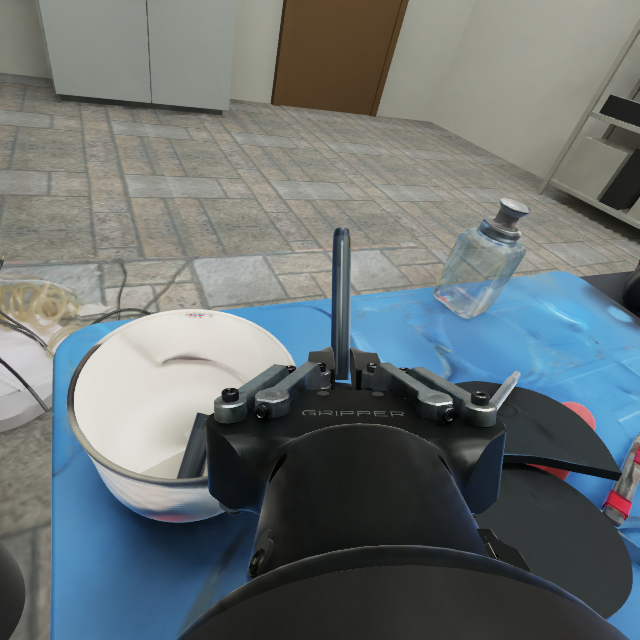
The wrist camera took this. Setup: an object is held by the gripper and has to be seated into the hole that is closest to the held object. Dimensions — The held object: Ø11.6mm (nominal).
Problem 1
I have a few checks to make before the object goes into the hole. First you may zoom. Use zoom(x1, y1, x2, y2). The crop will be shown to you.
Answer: zoom(290, 290, 400, 400)
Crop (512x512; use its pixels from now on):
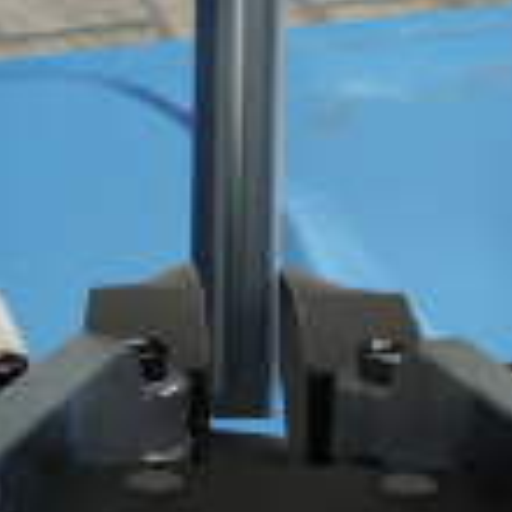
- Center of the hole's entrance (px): [284, 468]
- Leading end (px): [233, 416]
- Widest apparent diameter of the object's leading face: 92 px
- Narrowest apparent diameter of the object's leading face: 5 px
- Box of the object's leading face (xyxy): [187, 414, 279, 419]
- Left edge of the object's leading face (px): [187, 415]
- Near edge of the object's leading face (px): [230, 418]
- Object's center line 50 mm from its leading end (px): [238, 24]
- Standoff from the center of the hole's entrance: 3.7 mm
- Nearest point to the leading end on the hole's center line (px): [288, 440]
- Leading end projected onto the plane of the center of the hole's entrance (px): [229, 443]
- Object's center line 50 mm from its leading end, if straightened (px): [291, 27]
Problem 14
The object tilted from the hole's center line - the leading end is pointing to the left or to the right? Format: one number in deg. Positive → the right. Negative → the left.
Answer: 8
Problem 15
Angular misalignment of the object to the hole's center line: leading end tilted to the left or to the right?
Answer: Right
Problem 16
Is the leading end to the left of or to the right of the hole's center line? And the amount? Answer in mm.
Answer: Left, 7.2 mm
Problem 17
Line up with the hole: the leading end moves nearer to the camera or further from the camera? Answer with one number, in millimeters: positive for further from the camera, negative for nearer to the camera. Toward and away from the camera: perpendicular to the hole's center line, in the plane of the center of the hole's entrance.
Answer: -5.1
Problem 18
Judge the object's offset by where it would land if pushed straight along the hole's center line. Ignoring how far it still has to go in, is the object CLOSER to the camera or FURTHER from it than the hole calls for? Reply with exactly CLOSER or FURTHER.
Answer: FURTHER
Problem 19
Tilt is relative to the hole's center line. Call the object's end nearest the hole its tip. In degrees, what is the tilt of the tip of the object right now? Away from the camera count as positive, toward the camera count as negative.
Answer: -18°
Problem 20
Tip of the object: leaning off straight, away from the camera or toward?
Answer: Toward
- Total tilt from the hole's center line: 19 degrees
